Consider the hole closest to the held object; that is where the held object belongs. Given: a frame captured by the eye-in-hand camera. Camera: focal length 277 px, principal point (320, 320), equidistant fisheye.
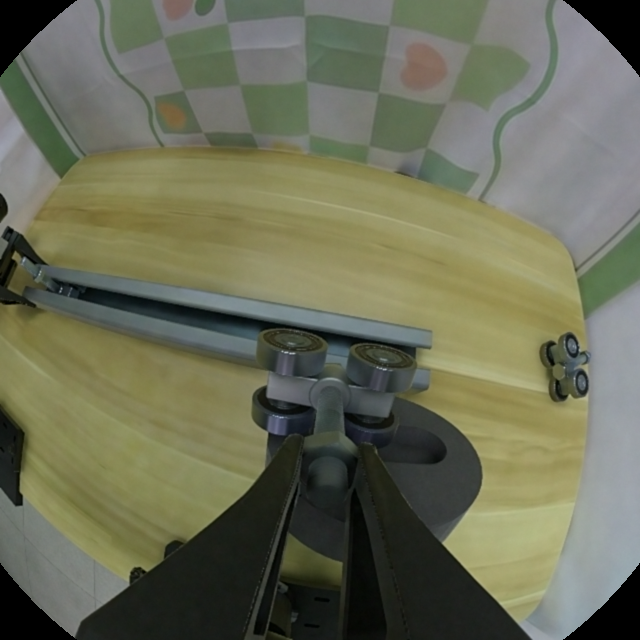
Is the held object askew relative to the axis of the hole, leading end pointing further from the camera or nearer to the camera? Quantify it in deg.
0°
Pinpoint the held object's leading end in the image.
(323, 424)
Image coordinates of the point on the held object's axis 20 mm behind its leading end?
(329, 394)
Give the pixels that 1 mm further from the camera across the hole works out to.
1.0
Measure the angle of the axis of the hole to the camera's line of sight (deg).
55°
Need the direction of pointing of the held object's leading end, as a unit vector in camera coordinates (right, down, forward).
[-0.17, 0.96, 0.24]
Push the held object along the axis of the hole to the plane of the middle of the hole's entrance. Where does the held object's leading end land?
(321, 429)
